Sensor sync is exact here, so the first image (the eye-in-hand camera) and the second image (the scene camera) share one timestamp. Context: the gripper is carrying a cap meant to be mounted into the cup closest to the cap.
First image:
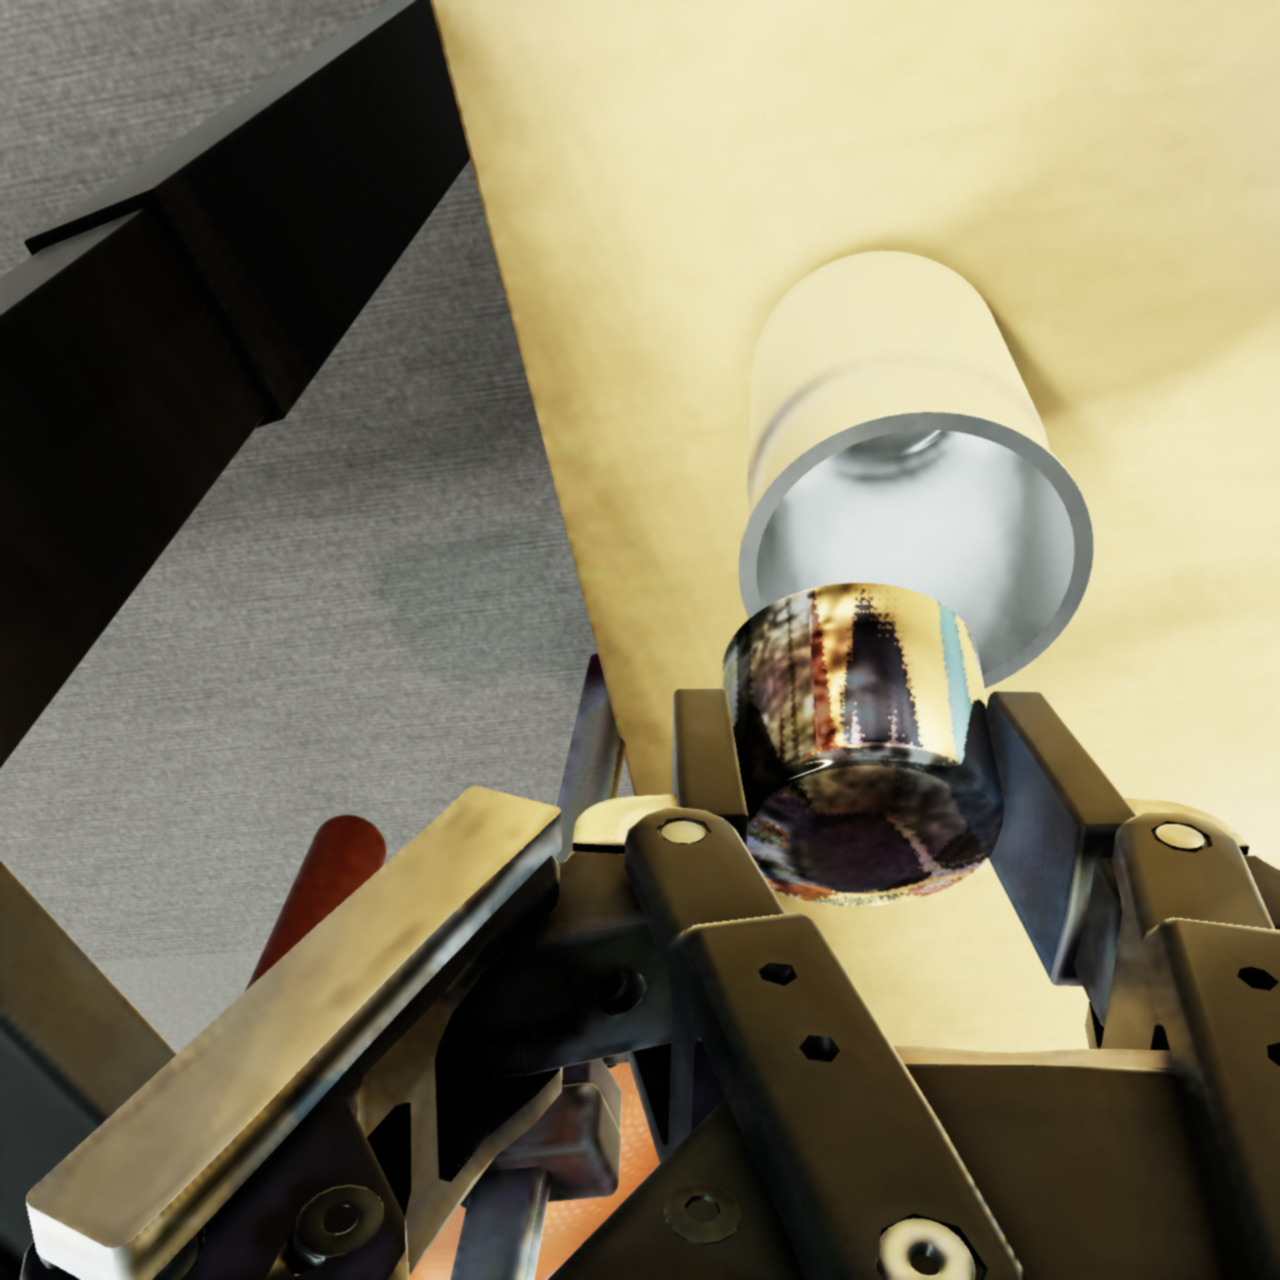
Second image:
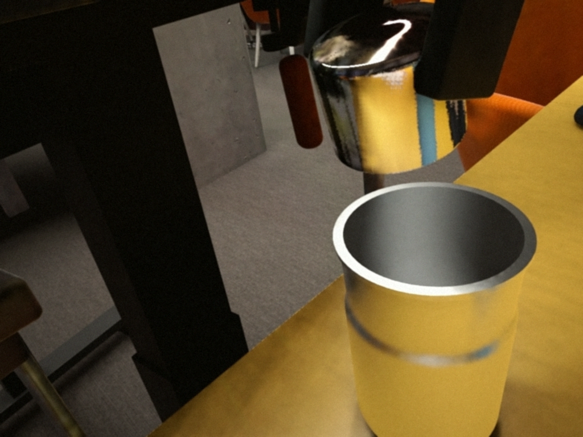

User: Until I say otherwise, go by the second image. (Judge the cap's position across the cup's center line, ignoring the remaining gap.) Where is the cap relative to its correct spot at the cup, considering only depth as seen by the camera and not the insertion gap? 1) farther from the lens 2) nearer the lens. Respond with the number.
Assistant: 1
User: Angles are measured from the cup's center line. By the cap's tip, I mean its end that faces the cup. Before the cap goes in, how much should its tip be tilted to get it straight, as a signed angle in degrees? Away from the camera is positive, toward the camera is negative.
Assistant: -9.3°
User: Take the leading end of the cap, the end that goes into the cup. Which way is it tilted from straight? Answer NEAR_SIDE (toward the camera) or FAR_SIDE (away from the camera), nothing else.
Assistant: FAR_SIDE
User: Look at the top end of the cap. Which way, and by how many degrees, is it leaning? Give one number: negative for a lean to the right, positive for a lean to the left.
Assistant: +6.9°
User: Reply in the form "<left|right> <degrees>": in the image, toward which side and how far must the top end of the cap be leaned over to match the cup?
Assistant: right 6.9
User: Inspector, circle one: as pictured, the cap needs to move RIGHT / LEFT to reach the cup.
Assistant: Right
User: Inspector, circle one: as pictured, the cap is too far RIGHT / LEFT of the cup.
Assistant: Left
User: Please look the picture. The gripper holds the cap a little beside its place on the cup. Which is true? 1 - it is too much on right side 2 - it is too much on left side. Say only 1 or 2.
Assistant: 2
